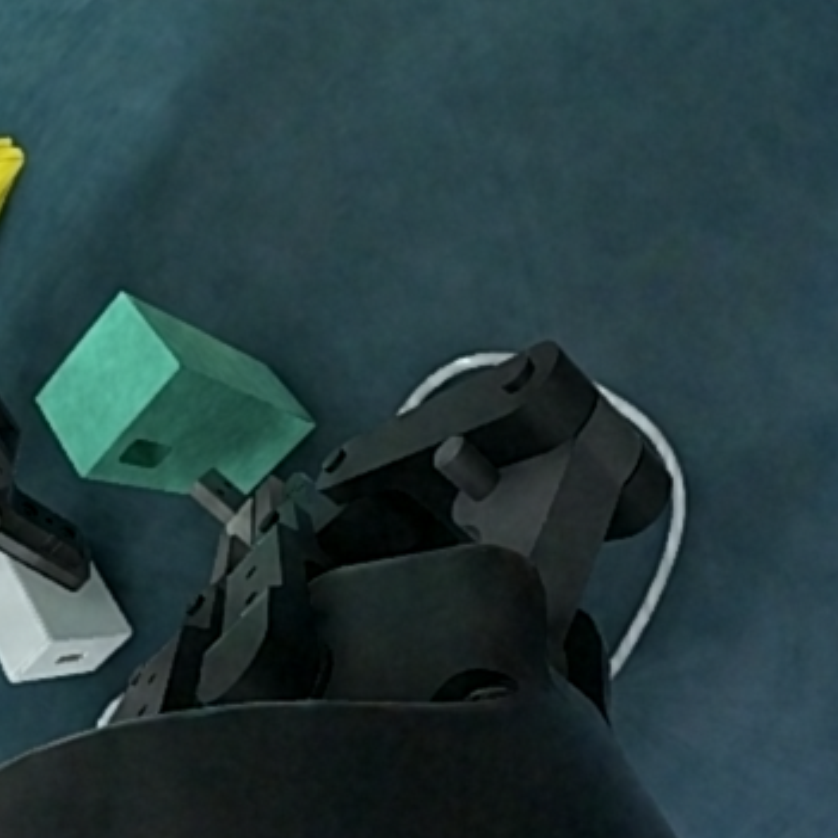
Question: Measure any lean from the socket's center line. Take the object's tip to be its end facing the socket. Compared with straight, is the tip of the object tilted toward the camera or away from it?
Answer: The tip is tilted 22° toward the camera.
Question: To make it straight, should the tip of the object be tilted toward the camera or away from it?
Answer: The tip should be tilted 22° away from the camera.
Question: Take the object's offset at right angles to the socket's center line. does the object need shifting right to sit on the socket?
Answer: no
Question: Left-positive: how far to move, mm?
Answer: 7.6 mm
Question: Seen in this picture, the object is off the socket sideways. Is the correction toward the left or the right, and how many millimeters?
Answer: Toward the left, 7.6 mm
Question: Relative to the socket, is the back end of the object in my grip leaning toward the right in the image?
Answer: Yes
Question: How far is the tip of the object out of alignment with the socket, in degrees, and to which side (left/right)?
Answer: 14 degrees, left
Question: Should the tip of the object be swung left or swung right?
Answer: It should be swung right.
